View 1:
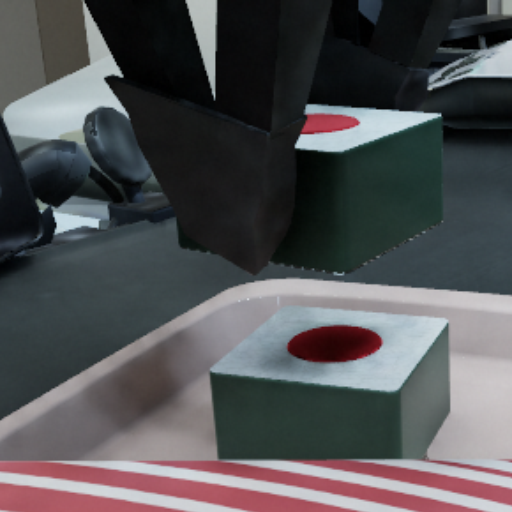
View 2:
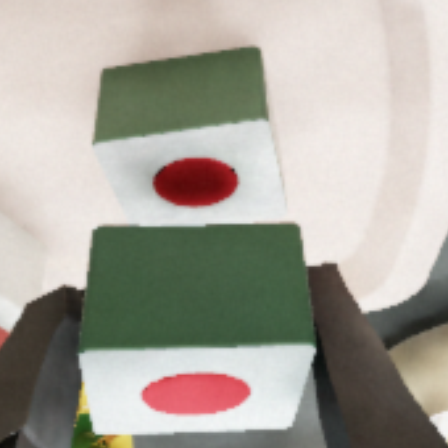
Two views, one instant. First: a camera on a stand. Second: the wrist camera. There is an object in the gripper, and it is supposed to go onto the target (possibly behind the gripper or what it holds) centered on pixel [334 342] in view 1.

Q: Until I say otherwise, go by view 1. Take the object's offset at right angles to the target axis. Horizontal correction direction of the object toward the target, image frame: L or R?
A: R
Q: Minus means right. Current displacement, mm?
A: 2.6 mm
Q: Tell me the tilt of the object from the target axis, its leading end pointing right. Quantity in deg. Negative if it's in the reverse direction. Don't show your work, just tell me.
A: 0
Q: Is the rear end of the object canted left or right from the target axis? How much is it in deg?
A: 0°
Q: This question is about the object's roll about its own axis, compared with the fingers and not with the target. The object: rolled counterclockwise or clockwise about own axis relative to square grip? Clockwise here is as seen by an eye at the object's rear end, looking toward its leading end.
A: clockwise
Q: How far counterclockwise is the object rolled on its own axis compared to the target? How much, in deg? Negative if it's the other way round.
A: -12
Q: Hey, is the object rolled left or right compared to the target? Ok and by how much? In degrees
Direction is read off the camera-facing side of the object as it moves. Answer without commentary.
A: 12° left
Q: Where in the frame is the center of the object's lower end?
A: (315, 235)
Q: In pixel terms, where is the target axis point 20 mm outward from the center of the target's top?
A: (329, 243)
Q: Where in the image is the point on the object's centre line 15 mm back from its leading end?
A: (310, 157)
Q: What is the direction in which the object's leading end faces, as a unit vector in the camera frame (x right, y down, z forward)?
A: [0.03, 0.94, 0.33]
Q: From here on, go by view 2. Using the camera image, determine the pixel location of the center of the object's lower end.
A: (195, 272)
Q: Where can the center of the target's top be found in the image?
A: (196, 184)
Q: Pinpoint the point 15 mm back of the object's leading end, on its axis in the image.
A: (195, 356)
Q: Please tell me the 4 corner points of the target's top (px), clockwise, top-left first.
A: (87, 145), (269, 119), (290, 218), (133, 239)
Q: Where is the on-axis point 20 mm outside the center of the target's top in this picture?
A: (197, 273)
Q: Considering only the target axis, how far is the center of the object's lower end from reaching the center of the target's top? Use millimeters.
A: 21.3 mm
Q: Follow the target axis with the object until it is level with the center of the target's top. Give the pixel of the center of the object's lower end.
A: (194, 176)
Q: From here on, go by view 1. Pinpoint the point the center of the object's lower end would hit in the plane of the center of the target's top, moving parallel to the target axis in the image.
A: (321, 340)
